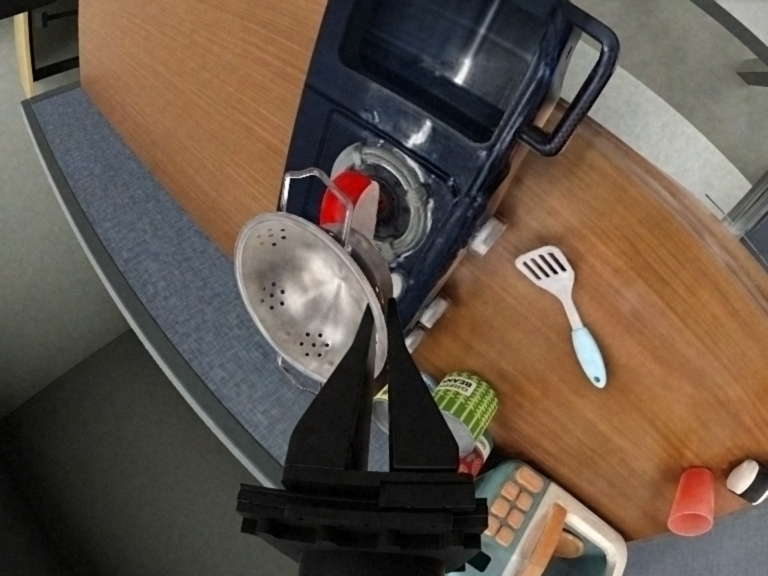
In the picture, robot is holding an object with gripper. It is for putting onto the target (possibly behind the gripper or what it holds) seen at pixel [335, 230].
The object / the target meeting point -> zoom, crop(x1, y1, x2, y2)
crop(300, 180, 520, 400)
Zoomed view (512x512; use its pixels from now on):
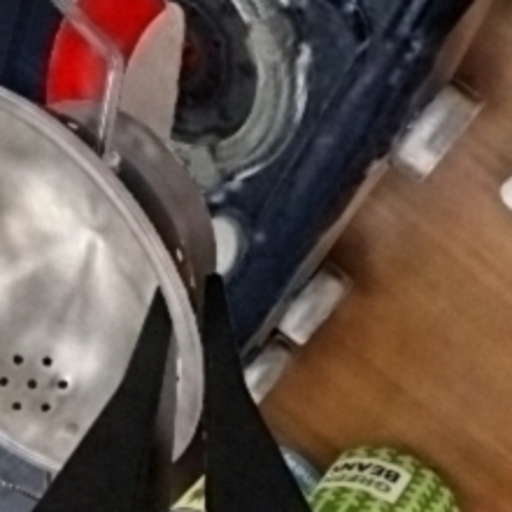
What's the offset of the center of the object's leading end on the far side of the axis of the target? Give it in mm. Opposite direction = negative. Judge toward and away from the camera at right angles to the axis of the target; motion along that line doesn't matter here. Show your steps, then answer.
Leading end at (108, 219), target at (82, 116)
Gap along the axis ≈ 23.6 mm
Pushed straight on, it lands at (168, 177)
Its miss has a component of 40.9 px closer to the camera
Scale that way ≈ 2.56 px/mm
Offset = 40.9 / 2.56 = 16.0 mm
Answer: -16.0
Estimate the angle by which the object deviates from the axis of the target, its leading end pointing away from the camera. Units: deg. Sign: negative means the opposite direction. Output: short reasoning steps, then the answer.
Leading end at (108, 219)
30 mm back along its center line: (25, 282)
If it were straight, that would be at (19, 282)
The difference has a component of 5.2 px closer to the camera
At about 2.42 px/mm, that's 5.2 / 2.42 = 2.1 mm
Its tail end leans asin(2.1 / 30) = 4° that way, so its leading end points farther from the camera
Answer: 4
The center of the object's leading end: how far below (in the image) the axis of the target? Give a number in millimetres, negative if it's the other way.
25.2
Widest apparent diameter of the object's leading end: 255 px
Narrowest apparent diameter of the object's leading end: 172 px
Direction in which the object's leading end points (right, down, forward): [0.53, -0.47, 0.71]
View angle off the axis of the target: 50°
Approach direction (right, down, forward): [0.58, -0.48, 0.66]
